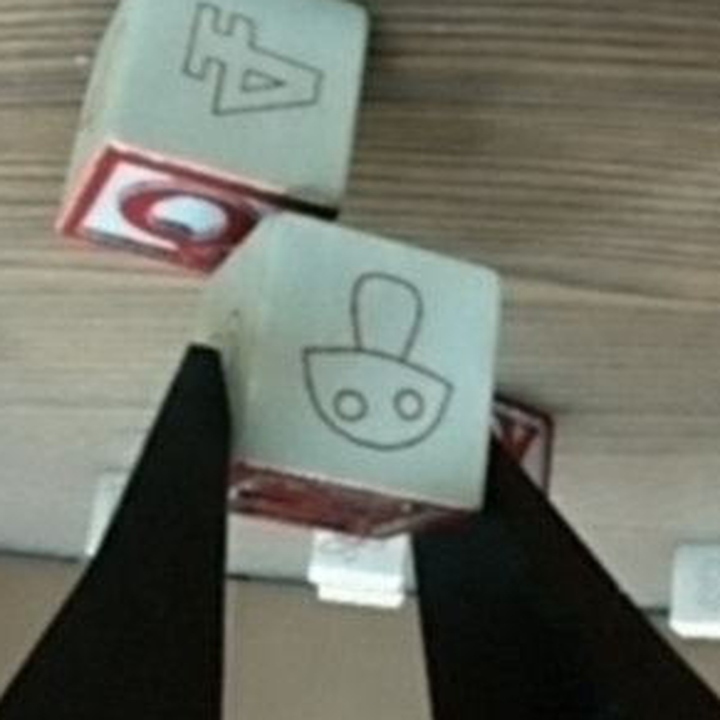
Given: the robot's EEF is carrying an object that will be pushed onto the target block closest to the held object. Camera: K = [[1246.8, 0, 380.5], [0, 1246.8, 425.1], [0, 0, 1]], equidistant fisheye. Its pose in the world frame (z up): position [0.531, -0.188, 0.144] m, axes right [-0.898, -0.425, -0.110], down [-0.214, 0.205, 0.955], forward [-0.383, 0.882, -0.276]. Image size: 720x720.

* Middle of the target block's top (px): [190, 223]
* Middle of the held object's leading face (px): [346, 276]
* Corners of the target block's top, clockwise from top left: [102, 142], [347, 213], [260, 289], [51, 235]
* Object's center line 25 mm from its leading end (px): [322, 468]
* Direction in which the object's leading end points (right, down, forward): [0.11, -0.96, 0.26]
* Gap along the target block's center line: 3.1 mm
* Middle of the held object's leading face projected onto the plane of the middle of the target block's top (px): [349, 254]
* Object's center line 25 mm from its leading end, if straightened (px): [322, 467]
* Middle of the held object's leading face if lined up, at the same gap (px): [185, 246]

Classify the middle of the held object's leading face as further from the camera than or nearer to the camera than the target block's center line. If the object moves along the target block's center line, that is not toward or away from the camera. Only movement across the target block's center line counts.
Further

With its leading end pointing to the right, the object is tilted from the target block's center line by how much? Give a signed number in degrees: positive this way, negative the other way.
-0.1

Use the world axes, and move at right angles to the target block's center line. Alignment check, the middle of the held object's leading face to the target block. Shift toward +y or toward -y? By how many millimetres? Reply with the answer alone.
+y, 4.2 mm

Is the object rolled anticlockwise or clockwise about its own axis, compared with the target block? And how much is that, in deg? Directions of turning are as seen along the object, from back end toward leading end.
Anticlockwise, 1.4°

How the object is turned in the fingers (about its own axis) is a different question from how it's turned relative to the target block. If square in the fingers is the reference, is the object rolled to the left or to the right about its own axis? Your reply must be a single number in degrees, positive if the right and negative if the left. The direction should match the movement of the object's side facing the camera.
+0.2

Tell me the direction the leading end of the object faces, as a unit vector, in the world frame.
[0.01, -0.02, -1.00]

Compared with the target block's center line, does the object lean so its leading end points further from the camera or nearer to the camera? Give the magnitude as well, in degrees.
Nearer, 1.1°

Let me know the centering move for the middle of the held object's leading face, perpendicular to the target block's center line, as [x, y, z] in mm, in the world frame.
[20.2, 4.2, 0.0]

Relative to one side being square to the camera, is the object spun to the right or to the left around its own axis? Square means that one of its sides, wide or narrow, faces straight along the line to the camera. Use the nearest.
Right

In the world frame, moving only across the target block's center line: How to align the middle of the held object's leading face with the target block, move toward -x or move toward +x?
+x
